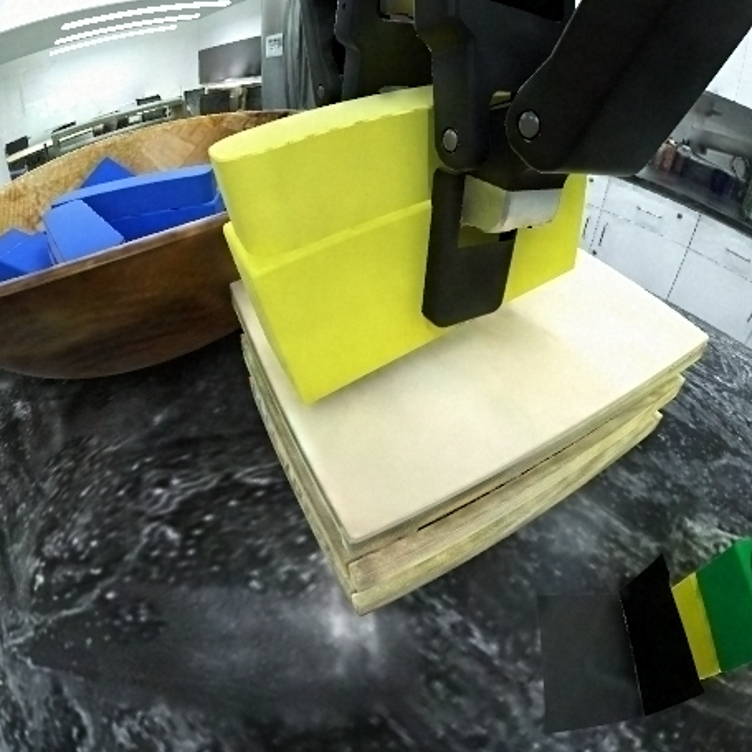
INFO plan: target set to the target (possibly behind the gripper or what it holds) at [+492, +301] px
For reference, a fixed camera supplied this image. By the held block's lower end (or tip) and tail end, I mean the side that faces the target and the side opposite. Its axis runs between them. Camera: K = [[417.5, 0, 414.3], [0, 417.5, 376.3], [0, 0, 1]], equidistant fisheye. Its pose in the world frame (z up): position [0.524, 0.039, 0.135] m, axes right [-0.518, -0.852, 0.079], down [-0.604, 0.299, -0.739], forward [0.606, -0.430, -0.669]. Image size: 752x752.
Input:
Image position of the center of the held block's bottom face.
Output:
(431, 297)

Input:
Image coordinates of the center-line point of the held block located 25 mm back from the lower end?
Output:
(425, 222)

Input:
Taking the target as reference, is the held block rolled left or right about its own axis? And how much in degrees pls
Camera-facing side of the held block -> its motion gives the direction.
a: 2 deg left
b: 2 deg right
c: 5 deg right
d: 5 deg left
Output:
b

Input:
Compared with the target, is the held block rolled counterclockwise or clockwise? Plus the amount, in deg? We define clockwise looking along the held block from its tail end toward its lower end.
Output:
2 deg counterclockwise

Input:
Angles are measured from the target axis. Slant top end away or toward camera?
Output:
away

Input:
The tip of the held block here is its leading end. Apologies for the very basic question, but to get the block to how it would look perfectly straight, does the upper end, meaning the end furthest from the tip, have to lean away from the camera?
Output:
Yes

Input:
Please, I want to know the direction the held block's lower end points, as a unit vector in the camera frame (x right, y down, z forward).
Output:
[0.09, 0.67, 0.74]

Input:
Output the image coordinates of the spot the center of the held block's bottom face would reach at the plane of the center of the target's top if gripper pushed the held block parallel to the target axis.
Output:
(427, 325)

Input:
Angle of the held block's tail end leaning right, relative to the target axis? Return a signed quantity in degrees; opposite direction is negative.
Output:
-8

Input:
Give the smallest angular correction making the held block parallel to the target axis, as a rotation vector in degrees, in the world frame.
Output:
[11, 0, 0]

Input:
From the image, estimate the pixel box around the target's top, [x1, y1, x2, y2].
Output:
[238, 225, 701, 518]

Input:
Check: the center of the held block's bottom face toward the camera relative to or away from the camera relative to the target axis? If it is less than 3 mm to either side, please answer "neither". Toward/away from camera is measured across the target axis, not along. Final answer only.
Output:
toward

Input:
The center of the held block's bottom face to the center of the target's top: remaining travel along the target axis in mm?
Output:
10.4 mm

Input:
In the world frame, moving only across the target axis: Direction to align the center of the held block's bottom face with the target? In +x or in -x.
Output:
+x

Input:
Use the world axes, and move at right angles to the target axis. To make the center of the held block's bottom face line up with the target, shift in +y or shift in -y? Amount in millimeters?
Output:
29.2 mm -y
